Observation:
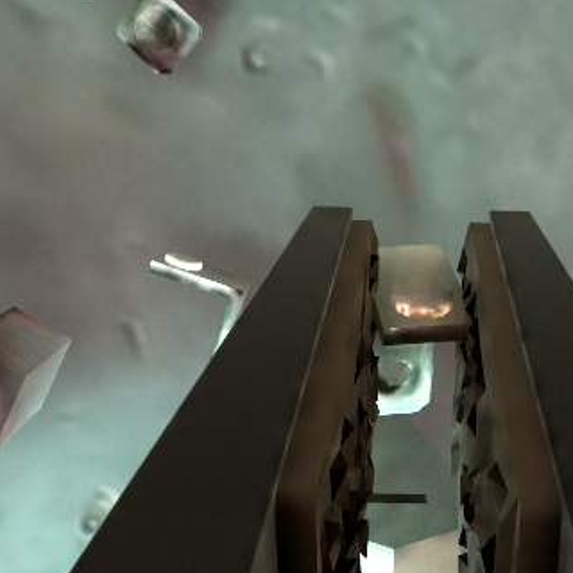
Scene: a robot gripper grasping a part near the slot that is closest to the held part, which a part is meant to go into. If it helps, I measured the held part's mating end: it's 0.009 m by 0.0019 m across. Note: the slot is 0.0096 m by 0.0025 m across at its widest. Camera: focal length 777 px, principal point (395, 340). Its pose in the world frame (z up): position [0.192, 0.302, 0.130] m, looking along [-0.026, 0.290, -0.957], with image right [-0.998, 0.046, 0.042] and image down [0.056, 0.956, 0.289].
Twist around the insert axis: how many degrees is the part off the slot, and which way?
9°, counterclockwise

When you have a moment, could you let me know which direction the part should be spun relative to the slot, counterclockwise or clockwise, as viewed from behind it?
Clockwise

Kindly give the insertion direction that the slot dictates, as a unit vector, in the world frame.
[0.09, 1.00, 0.00]

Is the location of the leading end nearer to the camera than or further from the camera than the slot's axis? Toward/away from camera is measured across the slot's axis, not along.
nearer

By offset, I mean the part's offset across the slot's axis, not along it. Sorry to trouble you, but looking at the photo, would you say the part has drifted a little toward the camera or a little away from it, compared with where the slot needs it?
toward

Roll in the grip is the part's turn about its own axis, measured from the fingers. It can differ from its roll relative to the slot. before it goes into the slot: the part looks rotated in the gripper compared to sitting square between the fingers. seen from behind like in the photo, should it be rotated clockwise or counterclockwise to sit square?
clockwise

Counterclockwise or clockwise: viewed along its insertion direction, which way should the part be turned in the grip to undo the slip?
It should be turned clockwise in the grip.

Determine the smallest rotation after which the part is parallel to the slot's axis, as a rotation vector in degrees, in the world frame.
[20, -2, 0]

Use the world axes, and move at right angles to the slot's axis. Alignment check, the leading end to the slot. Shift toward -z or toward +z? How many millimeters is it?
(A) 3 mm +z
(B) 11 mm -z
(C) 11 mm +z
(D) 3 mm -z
D

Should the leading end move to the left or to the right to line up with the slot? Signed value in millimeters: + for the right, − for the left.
0

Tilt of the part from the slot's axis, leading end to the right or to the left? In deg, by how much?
left, 1 deg

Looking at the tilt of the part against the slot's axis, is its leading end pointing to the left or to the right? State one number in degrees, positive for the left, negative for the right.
1

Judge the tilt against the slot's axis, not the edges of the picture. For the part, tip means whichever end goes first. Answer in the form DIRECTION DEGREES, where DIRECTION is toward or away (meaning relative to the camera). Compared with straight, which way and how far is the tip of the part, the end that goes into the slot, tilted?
away 20

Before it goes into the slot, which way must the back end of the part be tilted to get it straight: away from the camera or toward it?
The back end must be tilted 20° away from the camera.

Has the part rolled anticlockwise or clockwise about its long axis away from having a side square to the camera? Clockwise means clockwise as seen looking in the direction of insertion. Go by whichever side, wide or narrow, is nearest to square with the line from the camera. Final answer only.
anticlockwise

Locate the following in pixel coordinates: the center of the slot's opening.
(390, 498)

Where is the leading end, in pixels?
(390, 408)

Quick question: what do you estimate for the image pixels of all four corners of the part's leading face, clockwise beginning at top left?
(353, 406), (425, 400), (428, 410), (355, 417)

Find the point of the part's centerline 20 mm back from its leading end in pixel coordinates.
(400, 267)

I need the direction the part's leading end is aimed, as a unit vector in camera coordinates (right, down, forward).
[-0.06, 0.80, 0.59]

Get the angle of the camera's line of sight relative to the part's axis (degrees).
49 deg

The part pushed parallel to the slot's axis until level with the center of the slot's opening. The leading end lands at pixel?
(386, 510)

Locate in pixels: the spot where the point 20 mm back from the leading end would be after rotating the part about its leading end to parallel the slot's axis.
(398, 245)

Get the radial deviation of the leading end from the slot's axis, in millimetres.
3 mm

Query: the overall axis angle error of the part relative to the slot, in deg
20 deg
